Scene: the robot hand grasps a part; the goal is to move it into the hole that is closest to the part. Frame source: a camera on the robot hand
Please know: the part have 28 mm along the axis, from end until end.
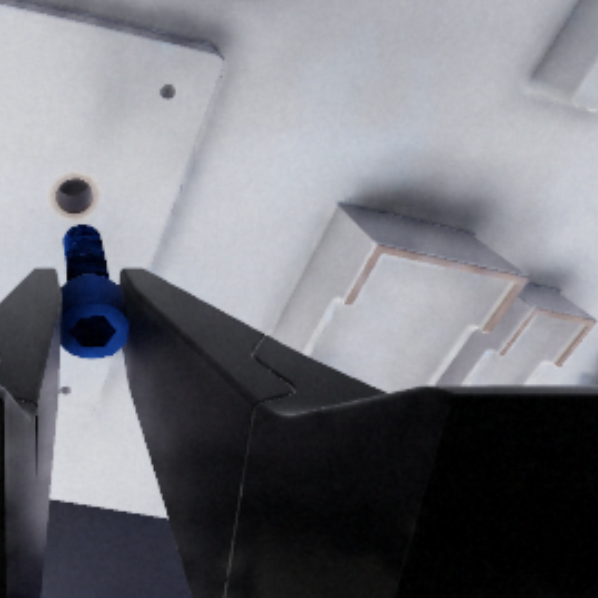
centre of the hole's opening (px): (74, 196)
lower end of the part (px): (81, 239)
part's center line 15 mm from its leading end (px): (87, 283)
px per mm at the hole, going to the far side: 3.7
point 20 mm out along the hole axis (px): (79, 238)
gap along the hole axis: 23.4 mm
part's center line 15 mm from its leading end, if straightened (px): (87, 280)
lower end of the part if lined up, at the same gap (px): (80, 246)
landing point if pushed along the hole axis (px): (75, 190)
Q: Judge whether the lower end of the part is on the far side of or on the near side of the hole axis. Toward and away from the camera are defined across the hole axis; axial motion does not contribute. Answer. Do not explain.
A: near side
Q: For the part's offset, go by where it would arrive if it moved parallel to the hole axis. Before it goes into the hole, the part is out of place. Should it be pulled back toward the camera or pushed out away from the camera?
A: Pushed out
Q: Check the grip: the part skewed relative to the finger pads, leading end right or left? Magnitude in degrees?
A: 1 degree right
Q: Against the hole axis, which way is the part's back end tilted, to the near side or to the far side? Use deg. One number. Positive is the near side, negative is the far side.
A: -3
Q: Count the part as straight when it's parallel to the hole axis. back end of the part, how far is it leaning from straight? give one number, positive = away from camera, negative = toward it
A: +3°
